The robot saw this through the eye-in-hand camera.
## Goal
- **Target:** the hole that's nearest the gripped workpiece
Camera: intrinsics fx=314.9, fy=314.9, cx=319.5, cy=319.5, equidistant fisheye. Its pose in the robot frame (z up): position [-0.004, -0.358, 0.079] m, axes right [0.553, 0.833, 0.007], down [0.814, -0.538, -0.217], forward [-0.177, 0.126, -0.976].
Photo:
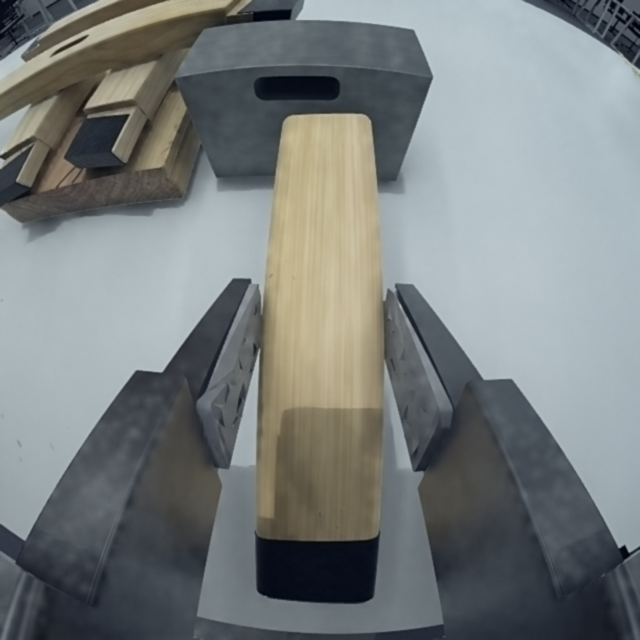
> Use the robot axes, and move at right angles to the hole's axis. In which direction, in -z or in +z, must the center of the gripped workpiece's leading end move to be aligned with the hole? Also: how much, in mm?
+z, 4.9 mm
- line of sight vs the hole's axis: 36 degrees
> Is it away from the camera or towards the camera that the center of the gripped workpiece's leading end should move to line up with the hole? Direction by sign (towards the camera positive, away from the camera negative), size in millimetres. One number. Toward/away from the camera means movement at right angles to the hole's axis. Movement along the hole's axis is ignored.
4.1
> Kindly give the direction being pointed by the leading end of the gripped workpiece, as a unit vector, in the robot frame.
[-0.82, 0.57, -0.01]
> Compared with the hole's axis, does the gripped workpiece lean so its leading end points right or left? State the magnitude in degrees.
0 degrees
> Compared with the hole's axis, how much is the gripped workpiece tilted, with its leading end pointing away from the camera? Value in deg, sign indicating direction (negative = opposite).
1
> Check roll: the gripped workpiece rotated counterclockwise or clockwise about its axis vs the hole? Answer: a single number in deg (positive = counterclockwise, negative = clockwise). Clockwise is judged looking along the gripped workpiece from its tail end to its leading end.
4
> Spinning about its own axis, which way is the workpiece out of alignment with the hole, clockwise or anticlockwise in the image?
It's out anticlockwise.
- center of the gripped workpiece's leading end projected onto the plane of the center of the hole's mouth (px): [327, 98]
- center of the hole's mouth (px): [296, 88]
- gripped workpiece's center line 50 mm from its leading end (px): [324, 257]
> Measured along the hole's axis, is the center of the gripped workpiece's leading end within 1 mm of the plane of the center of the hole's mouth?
no
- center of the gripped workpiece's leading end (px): [327, 123]
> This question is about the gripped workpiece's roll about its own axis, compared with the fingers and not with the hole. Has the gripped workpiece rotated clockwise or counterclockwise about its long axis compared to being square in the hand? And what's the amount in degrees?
counterclockwise, 5 degrees
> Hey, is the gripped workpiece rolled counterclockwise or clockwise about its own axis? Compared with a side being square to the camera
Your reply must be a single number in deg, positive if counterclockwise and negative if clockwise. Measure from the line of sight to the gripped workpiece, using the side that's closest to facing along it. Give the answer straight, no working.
3
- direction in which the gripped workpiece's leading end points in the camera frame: [0.03, -0.97, 0.23]
